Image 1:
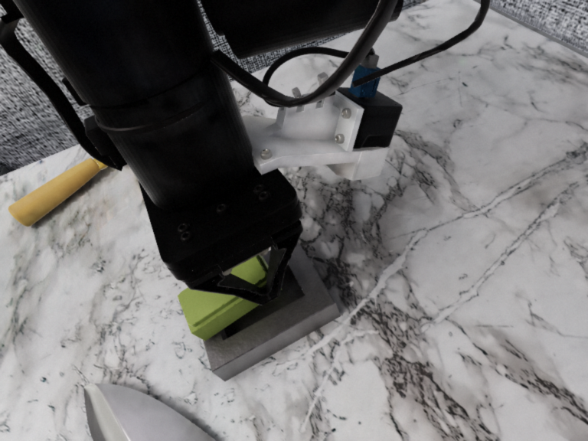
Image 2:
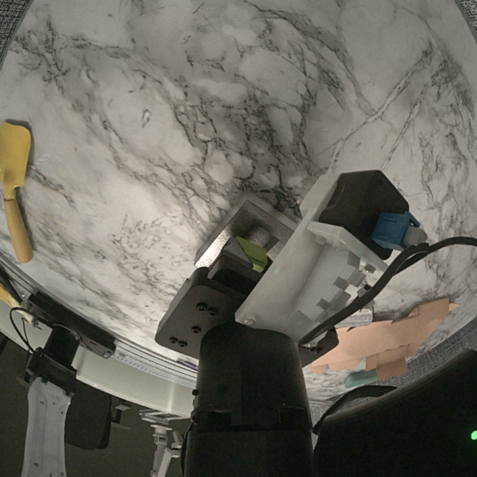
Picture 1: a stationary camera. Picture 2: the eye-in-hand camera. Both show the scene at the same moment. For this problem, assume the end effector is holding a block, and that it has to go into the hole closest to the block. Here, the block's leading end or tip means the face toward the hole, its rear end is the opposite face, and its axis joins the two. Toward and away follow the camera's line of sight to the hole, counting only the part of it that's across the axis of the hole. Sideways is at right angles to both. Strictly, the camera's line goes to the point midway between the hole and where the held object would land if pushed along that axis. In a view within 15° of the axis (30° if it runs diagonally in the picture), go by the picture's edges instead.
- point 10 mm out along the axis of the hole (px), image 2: (246, 260)
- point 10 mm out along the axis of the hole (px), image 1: (251, 292)

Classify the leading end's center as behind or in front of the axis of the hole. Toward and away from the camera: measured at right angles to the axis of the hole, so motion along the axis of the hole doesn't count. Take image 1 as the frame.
behind

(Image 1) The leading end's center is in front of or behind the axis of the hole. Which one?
behind

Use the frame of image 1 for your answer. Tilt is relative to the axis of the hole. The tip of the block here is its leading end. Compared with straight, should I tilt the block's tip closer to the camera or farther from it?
Closer to the camera.

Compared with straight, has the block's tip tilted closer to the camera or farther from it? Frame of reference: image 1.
Farther from the camera.
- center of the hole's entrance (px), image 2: (246, 253)

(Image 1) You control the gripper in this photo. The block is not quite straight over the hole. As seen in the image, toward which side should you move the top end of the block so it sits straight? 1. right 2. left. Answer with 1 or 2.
1

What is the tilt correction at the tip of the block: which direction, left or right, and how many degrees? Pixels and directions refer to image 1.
Left, 5°
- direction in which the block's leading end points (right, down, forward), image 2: [-0.02, -0.67, 0.74]
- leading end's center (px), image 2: (233, 262)

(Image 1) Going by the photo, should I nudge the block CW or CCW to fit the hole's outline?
Nudge it 3° CW.

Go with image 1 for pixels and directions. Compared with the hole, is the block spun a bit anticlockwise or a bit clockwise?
anticlockwise
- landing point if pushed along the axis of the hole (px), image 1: (238, 301)
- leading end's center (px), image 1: (235, 297)
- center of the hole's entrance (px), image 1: (256, 299)
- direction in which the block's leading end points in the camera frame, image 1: [0.28, 0.52, 0.81]

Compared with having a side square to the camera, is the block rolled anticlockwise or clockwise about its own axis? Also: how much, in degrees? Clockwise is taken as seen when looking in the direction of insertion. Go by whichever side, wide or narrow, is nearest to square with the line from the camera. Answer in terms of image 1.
clockwise, 19°
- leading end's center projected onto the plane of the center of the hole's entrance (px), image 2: (233, 258)
